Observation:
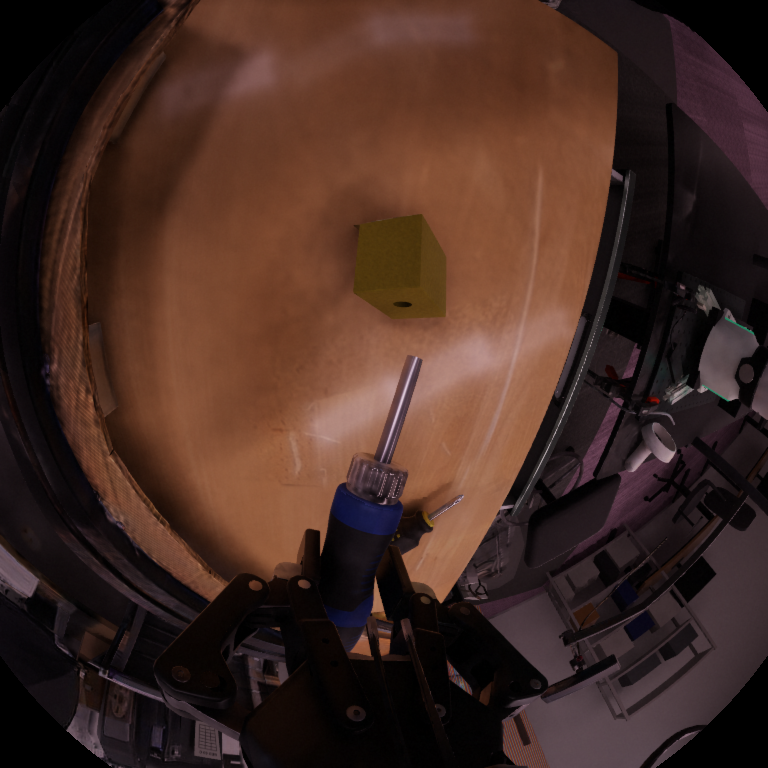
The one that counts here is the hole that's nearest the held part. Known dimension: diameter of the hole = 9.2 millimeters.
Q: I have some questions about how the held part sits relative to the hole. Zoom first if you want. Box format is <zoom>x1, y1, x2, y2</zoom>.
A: <zoom>340, 270, 480, 410</zoom>
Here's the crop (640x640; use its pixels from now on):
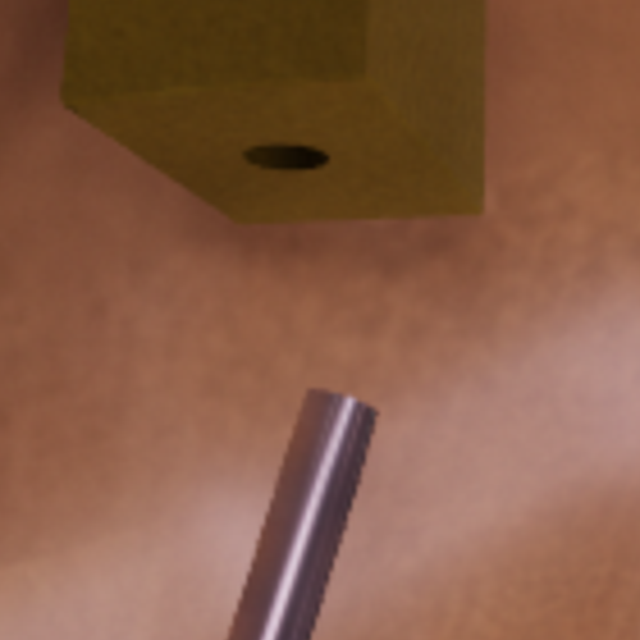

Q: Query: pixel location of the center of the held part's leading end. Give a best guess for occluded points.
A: (342,400)

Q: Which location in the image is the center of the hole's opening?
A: (285,157)

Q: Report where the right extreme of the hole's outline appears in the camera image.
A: (329,159)

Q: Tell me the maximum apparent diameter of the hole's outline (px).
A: 87 px

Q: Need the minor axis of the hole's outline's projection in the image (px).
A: 26 px

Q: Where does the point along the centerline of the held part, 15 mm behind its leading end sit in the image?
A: (300,538)

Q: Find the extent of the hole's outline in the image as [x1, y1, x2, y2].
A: [242, 144, 329, 170]

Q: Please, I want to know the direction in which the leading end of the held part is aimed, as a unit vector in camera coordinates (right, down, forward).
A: [0.30, -0.95, 0.05]

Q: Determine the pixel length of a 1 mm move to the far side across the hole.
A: 2.9

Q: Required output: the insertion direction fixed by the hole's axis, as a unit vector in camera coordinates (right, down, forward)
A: [0.06, -1.00, 0.06]

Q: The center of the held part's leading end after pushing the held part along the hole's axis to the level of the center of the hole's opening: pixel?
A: (353,165)

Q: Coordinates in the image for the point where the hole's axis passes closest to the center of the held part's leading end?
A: (273,394)

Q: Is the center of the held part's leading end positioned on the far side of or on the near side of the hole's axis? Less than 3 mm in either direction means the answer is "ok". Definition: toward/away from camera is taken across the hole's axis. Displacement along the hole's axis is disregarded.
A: ok

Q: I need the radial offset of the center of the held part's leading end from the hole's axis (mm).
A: 7.4 mm
